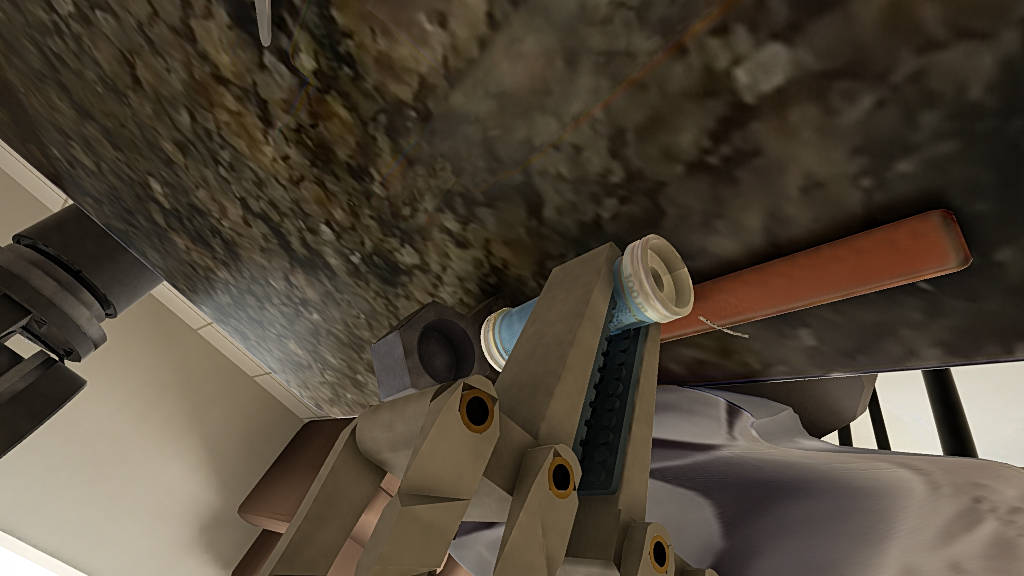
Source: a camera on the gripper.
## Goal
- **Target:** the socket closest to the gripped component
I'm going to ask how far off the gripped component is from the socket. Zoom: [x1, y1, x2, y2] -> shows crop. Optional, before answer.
[340, 110, 760, 530]
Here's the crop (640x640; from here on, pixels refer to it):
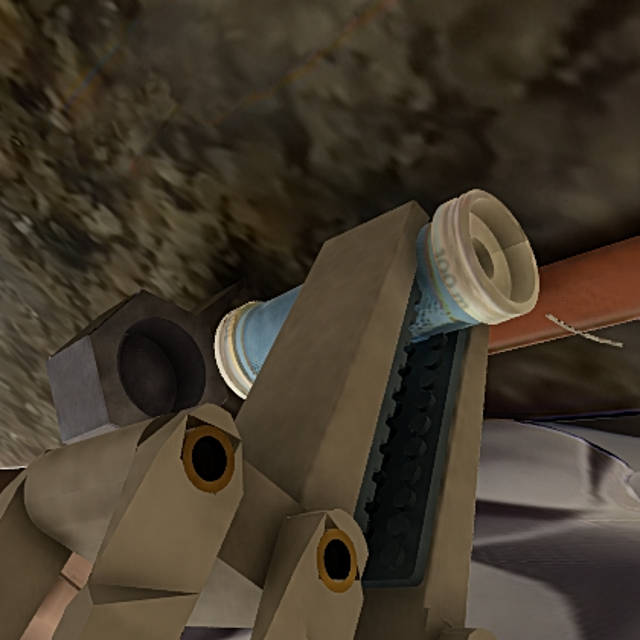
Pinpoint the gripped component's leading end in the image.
[251, 355]
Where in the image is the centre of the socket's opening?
[162, 367]
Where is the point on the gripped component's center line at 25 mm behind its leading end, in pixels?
[335, 320]
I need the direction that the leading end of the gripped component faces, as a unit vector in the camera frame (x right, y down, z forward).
[-0.64, 0.34, 0.68]
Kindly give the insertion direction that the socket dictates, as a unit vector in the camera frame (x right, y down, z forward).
[-0.64, 0.35, 0.69]
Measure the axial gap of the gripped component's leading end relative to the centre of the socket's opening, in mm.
11.8
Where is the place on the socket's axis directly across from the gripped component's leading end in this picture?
[195, 352]
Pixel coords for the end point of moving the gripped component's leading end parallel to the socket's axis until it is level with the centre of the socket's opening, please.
[217, 370]
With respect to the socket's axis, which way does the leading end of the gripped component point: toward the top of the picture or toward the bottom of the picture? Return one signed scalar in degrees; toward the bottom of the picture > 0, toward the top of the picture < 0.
0
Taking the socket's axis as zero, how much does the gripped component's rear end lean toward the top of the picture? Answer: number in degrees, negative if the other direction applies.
0
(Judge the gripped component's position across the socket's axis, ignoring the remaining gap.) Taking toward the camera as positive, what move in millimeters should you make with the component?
13.4 mm
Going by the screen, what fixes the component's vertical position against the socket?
Bring it higher
